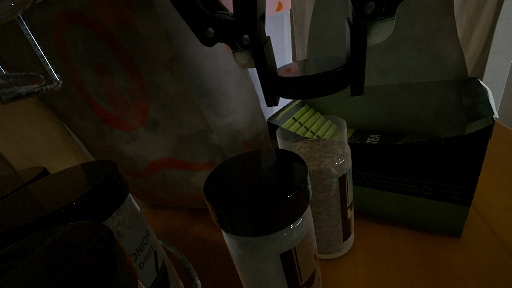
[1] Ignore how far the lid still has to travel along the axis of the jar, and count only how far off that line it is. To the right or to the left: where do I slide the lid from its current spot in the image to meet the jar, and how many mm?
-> To the left, 4 mm

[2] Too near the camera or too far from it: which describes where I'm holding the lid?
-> Too far from it.

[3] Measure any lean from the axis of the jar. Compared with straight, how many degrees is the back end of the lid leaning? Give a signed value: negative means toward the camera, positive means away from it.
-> -4°

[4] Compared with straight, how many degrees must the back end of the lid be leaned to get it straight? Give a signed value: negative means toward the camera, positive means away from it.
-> +4°

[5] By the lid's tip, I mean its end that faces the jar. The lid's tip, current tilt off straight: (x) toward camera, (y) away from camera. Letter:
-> y
